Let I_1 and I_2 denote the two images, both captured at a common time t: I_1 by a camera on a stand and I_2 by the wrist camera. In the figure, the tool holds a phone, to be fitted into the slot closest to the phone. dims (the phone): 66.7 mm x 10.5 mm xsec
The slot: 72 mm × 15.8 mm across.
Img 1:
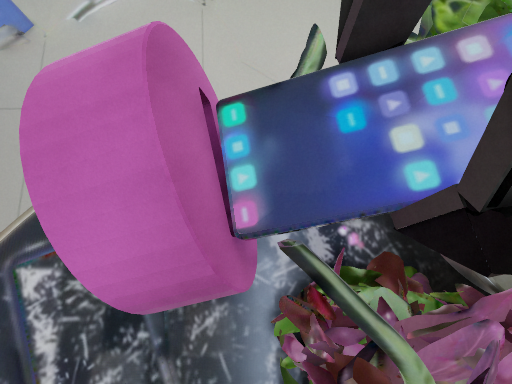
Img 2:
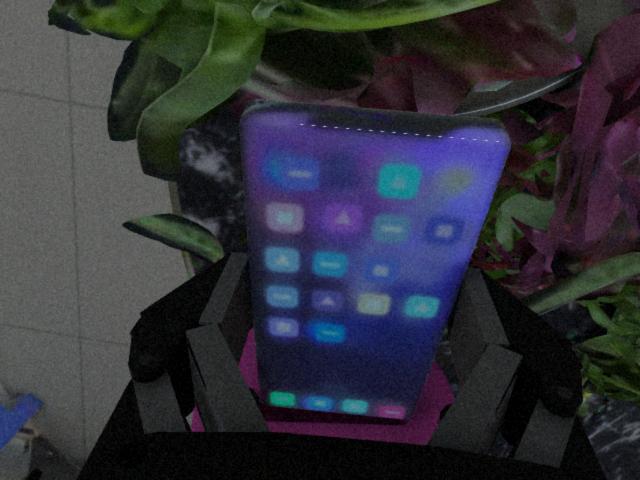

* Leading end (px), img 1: (226, 168)
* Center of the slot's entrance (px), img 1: (219, 160)
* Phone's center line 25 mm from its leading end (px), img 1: (280, 155)
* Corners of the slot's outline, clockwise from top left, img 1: (198, 84), (210, 101), (240, 238), (231, 236)
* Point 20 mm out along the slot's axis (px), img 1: (260, 148)
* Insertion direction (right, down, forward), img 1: [-0.95, 0.27, 0.15]
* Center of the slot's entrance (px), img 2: (325, 406)
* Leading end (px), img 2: (335, 403)
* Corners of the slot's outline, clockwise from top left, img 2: (247, 388), (405, 392), (408, 425), (241, 420)
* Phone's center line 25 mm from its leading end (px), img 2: (340, 371)
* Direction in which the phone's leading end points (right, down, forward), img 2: [-0.05, 0.74, 0.67]
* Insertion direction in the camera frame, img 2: [0.02, 0.76, 0.65]
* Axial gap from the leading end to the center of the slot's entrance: 3 mm
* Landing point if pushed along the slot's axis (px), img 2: (335, 406)
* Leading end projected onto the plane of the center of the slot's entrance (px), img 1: (221, 170)
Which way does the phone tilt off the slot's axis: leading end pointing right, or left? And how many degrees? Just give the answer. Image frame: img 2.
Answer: 4 degrees left
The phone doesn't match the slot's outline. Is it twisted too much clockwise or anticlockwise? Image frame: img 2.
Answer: clockwise
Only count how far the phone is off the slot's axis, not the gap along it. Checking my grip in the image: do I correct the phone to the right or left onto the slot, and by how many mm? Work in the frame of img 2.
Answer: Left, 5 mm
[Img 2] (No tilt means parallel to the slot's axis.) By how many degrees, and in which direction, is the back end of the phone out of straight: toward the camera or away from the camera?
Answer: 2°, toward the camera
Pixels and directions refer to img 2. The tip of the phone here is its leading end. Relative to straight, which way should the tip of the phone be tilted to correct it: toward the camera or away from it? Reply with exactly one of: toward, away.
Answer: toward
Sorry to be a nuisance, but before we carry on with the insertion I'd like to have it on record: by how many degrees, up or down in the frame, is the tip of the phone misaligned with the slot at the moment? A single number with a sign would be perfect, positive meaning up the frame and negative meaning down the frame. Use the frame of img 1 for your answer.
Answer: +3°
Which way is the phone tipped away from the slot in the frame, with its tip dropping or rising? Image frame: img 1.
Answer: rising
